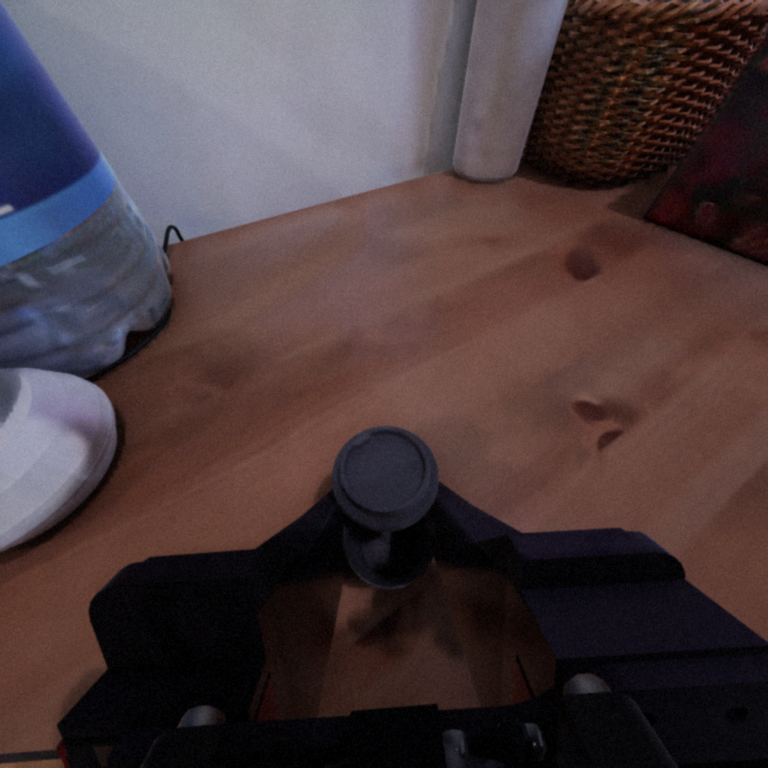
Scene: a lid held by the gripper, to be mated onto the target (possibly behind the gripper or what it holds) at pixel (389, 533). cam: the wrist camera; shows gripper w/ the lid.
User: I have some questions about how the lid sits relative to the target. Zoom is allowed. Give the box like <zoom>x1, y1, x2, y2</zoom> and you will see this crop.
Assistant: <zoom>230, 330, 550, 650</zoom>
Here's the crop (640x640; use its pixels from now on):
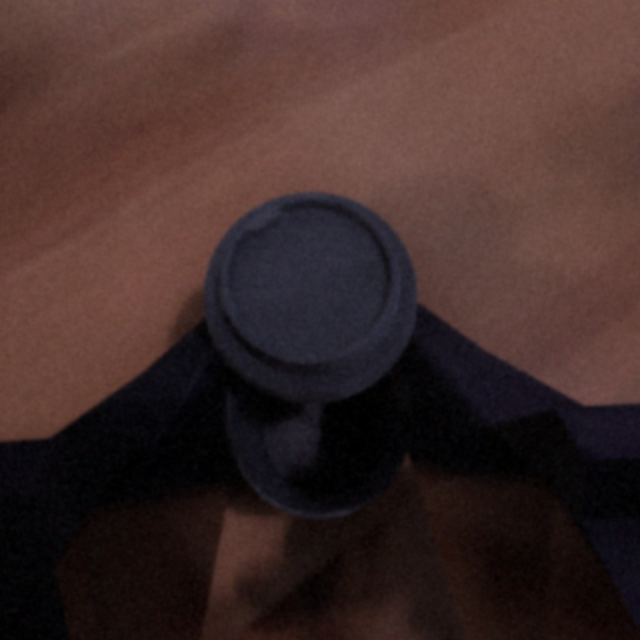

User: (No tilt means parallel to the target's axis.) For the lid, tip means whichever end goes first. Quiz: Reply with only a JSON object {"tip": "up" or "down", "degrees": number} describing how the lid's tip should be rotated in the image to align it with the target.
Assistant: {"tip": "up", "degrees": 4.9}

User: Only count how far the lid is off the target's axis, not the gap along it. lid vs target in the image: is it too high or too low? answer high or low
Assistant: high

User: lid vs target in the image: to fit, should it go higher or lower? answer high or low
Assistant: low

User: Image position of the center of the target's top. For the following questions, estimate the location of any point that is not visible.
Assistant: (318, 406)

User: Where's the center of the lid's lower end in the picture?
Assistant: (310, 290)

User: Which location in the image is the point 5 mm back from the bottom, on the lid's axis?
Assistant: (309, 278)

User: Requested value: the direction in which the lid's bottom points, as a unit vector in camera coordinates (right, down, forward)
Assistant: [0.03, 0.63, 0.77]

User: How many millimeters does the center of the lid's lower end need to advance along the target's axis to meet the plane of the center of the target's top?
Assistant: Can't tell exactly when looking along the axis: roughly 1 to 13 mm. A look from the side would settle it.

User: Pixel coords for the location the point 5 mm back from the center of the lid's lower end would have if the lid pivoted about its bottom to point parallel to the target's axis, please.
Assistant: (309, 280)

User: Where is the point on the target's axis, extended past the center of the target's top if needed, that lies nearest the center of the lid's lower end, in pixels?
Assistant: (318, 401)

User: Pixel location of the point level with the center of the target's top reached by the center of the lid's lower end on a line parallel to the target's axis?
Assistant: (310, 299)
